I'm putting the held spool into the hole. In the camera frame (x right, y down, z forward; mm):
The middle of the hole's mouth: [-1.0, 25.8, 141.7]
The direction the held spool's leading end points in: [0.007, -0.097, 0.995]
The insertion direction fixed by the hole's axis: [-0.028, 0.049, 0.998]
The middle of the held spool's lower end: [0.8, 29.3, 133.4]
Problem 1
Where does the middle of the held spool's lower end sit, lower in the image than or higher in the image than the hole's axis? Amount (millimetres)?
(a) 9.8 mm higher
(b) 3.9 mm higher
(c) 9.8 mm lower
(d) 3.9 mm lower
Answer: d
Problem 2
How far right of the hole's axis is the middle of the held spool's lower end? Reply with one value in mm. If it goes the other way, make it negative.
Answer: 1.6
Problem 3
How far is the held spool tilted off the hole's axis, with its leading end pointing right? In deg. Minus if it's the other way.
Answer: 2
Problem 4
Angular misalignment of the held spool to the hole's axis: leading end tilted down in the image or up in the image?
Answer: up
